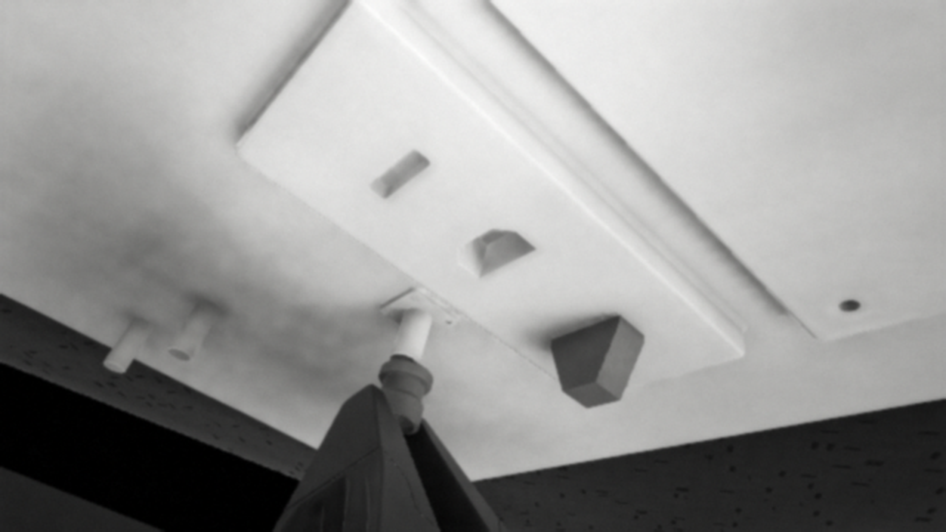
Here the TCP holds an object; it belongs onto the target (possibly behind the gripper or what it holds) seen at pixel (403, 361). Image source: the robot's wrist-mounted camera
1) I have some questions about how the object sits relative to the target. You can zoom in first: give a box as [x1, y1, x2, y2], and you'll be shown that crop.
[330, 310, 480, 460]
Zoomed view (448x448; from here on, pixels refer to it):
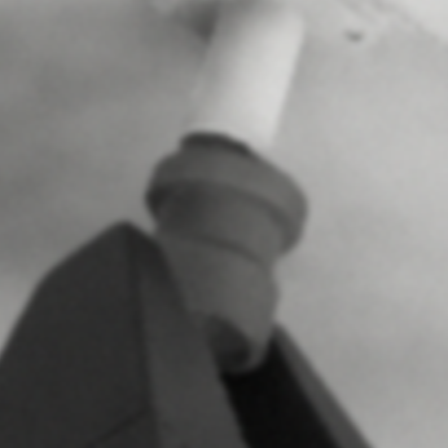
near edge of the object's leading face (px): (244, 150)
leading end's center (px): (231, 188)
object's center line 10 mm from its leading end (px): (203, 287)
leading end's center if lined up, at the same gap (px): (214, 173)
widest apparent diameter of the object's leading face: 160 px
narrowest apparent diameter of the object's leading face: 77 px
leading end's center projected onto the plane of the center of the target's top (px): (237, 169)
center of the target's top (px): (220, 154)

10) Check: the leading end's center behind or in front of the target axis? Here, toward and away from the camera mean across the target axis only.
behind

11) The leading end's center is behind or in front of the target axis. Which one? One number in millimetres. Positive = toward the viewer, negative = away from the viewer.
-1.9
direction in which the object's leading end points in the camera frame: [0.18, -0.75, 0.63]
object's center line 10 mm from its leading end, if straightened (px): (200, 288)
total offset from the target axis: 2.7 mm
